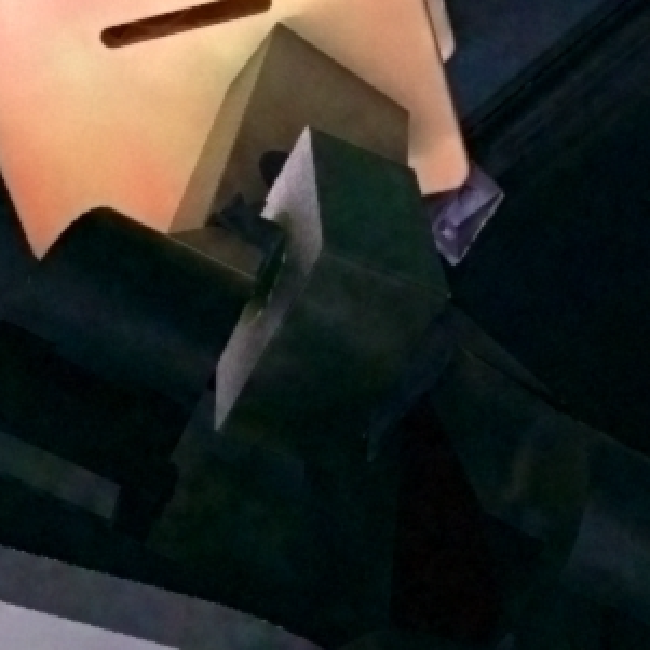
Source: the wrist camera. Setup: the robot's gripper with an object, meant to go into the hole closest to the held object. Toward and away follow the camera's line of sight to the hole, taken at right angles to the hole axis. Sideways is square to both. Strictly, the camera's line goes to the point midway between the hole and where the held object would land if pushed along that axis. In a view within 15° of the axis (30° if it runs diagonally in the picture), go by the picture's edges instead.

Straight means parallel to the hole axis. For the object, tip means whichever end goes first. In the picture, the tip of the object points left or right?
right

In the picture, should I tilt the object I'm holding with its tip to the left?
Yes

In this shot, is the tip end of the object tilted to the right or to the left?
It's tilted to the right.

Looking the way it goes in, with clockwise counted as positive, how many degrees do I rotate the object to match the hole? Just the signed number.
+9

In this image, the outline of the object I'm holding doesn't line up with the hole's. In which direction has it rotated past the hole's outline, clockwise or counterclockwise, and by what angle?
Counterclockwise, 9°.

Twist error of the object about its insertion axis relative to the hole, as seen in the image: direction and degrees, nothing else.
counterclockwise 9°

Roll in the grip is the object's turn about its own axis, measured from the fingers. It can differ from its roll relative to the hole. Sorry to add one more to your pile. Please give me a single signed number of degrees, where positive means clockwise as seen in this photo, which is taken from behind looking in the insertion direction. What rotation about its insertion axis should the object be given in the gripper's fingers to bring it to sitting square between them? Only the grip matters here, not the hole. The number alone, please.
10

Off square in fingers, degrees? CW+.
-10°

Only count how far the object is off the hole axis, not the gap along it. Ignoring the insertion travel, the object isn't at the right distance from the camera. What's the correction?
Move it farther from the camera.

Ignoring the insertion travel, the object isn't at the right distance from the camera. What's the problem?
It's too close to the camera.
